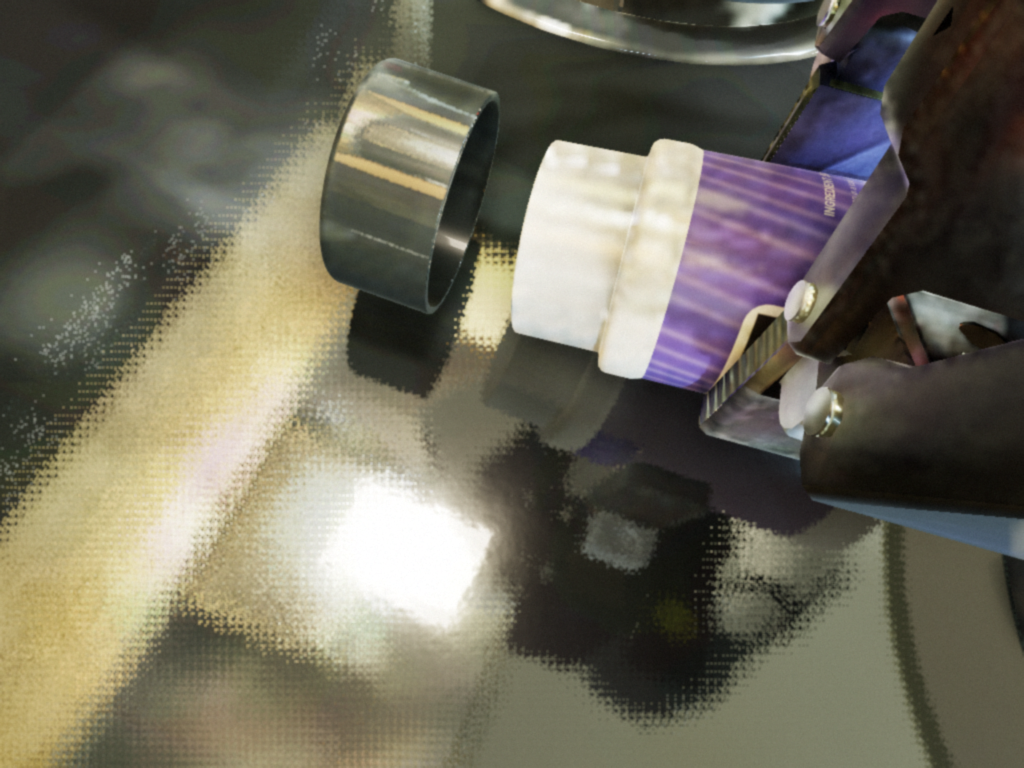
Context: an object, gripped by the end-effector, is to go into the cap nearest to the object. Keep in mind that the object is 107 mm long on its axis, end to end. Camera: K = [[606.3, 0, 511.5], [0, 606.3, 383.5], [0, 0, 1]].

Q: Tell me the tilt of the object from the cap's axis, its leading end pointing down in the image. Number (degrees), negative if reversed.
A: 7
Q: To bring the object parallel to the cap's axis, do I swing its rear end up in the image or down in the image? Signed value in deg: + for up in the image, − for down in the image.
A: -7
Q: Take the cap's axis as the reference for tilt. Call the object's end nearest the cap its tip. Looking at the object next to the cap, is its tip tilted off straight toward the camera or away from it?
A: Its tip is tilted off away from the camera.
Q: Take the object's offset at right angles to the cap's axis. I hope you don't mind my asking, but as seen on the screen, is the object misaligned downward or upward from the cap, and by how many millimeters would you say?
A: Downward, 1.0 mm
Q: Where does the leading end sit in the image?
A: (536, 240)
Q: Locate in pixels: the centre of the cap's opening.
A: (464, 209)
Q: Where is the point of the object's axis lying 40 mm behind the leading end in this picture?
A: (736, 284)
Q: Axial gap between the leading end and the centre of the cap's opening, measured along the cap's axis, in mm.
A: 15.6 mm
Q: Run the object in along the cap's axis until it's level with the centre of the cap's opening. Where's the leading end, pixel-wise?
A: (463, 214)
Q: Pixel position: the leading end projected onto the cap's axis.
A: (537, 235)
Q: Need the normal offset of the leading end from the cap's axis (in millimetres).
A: 1.8 mm
